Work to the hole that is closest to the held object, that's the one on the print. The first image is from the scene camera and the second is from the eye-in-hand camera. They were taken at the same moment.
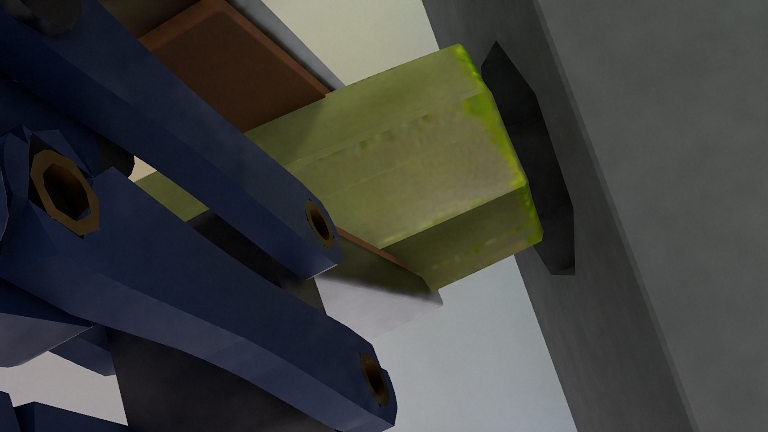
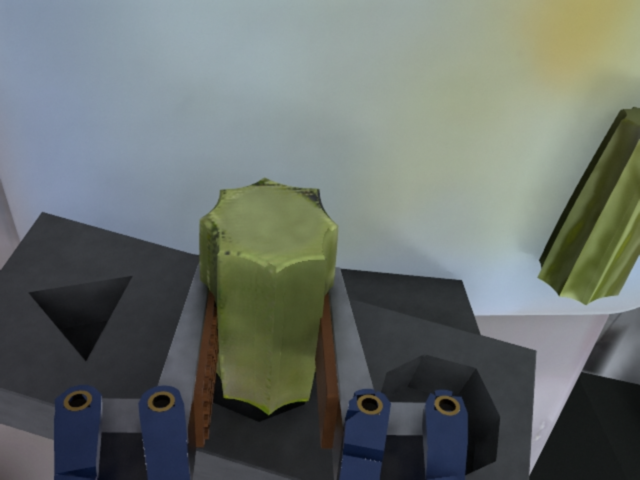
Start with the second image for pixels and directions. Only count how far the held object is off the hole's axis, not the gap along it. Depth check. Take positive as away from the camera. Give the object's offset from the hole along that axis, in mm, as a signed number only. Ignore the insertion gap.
-4.3
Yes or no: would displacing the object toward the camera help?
No
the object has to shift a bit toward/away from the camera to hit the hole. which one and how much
away, 4.3 mm
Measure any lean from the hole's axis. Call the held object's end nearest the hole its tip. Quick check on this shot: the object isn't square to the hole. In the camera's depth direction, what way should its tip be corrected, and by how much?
Away from the camera, 9°
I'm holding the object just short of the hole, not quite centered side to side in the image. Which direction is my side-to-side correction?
Leftward.
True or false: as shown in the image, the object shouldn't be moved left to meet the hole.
False
